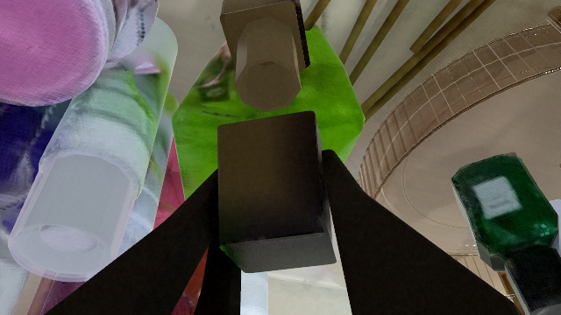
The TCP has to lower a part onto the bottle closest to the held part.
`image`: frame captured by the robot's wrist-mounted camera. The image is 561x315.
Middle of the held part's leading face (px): (275, 147)
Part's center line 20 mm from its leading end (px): (279, 208)
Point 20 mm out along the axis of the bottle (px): (269, 121)
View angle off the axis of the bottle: 34 deg
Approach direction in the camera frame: [-0.04, -0.69, 0.72]
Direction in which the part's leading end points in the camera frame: [-0.06, -0.86, 0.51]
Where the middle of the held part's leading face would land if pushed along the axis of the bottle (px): (272, 86)

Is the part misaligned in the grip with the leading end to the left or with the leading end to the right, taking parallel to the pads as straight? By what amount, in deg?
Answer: 1 deg right

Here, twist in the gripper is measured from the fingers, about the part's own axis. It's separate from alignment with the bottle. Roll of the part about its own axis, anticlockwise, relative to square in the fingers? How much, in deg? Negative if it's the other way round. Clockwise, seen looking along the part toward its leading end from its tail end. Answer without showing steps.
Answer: 0

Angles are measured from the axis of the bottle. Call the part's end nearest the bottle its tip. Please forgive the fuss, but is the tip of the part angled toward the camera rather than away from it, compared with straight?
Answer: Yes

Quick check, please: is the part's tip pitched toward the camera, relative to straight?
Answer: Yes

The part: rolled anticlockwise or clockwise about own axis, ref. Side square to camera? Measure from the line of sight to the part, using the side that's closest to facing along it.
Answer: Anticlockwise
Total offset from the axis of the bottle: 1.6 mm
